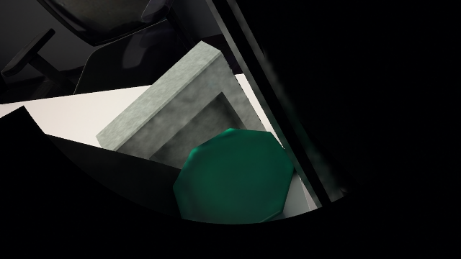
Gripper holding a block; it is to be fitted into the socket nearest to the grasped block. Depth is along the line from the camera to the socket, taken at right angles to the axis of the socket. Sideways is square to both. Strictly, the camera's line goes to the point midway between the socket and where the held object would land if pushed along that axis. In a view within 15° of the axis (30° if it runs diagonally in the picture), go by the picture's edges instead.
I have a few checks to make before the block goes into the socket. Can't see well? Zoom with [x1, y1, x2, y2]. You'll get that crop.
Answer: [60, 9, 310, 259]
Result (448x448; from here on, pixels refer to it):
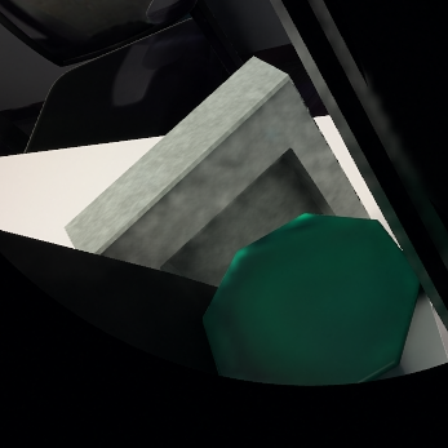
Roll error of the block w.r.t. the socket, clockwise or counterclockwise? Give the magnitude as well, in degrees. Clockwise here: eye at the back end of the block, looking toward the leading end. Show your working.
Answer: Across its leading end, its midline runs from [269, 302] to [339, 261]
Matched to the socket, that would run from [270, 304] to [338, 259]
So it's rolled about 5° clockwise
So: 5 deg clockwise
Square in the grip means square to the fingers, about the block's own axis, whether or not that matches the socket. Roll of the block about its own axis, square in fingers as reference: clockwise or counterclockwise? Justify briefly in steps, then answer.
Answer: Across its leading end, its midline runs from [269, 302] to [339, 261]
Square in the fingers, that would run from [271, 304] to [338, 259]
So it's rolled about 6° clockwise
So: Clockwise
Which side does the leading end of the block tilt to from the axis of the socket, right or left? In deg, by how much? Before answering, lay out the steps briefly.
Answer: Leading end at [304, 281]
20 mm back along its center line: [341, 353]
If it were straight, that would be at [361, 338]
The difference has a component of 24.7 px left
At about 5.02 px/mm, that's 24.7 / 5.02 = 4.9 mm
Its back end leans asin(4.9 / 20) = 14° that way, so its leading end points right
So: 14 deg right
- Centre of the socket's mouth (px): [269, 252]
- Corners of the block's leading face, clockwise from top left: [229, 254], [310, 207], [362, 303], [300, 339]
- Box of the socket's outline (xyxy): [158, 145, 352, 338]
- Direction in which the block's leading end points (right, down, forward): [-0.37, -0.62, 0.69]
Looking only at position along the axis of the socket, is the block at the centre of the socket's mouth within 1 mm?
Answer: No
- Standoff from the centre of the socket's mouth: 14.5 mm
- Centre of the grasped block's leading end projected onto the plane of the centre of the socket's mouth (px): [271, 248]
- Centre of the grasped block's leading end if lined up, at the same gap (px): [302, 285]
